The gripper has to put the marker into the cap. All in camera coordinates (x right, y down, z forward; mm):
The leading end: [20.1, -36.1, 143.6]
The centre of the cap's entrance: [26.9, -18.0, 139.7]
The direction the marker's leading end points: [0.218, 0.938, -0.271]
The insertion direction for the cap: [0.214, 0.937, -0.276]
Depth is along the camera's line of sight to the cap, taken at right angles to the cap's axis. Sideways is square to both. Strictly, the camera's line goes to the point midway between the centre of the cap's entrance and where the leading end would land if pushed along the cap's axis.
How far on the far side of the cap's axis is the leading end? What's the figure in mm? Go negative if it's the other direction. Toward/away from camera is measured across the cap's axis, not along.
-2.1
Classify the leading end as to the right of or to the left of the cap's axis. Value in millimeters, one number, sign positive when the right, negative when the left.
-2.2
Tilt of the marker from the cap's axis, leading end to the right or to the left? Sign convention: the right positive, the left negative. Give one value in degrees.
0
